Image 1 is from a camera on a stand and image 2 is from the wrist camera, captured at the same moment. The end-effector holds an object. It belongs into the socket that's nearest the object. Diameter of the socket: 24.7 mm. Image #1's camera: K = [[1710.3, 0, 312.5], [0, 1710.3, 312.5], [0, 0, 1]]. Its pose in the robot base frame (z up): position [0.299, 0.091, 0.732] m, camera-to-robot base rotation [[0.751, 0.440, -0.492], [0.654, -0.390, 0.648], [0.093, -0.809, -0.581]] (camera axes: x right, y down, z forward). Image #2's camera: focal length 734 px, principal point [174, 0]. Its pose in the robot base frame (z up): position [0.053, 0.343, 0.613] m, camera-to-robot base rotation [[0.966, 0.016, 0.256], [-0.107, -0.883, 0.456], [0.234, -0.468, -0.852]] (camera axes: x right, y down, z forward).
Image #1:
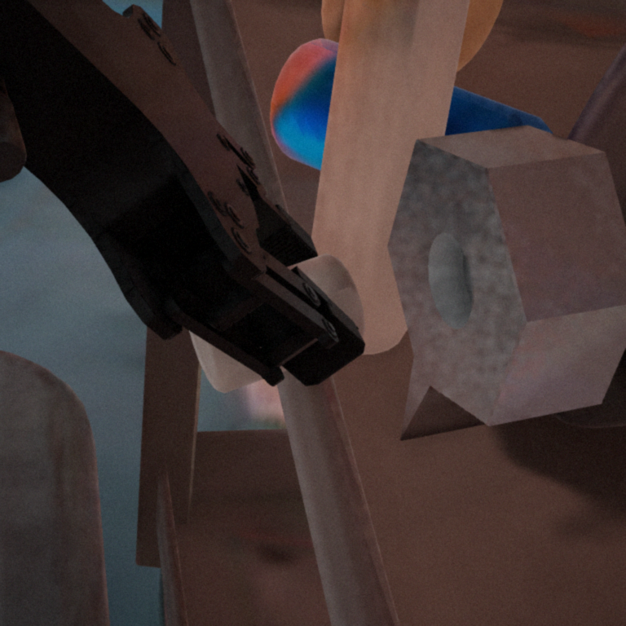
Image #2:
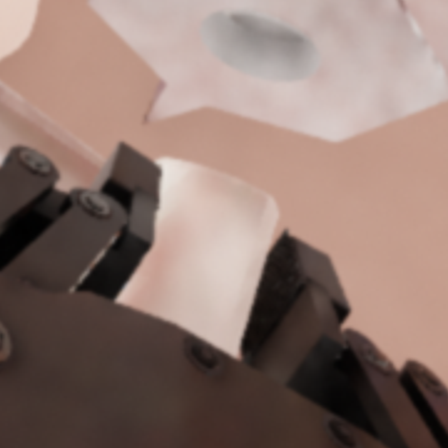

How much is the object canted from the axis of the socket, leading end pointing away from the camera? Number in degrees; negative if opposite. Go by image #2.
-11.0

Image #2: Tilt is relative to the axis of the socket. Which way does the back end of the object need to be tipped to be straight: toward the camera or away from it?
The back end needs to be tipped toward the camera.

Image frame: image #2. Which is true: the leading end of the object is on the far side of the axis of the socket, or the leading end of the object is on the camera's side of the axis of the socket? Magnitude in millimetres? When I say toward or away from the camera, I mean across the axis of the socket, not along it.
0 mm
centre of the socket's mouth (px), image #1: [450, 280]
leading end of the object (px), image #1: [346, 297]
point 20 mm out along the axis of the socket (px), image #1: [379, 292]
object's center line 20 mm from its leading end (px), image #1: [272, 323]
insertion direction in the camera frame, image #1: [0.92, -0.15, 0.36]
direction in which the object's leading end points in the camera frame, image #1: [0.91, -0.32, 0.27]
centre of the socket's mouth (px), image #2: [258, 47]
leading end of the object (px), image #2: [216, 181]
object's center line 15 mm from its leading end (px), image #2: [187, 265]
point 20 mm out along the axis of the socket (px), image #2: [228, 135]
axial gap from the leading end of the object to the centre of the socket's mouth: 29 mm
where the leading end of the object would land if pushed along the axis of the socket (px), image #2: [261, 47]
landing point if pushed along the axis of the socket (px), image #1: [451, 280]

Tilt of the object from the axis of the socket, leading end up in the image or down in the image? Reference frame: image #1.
up

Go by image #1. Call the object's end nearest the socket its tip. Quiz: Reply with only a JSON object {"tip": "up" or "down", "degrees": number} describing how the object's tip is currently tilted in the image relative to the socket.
{"tip": "up", "degrees": 9.8}
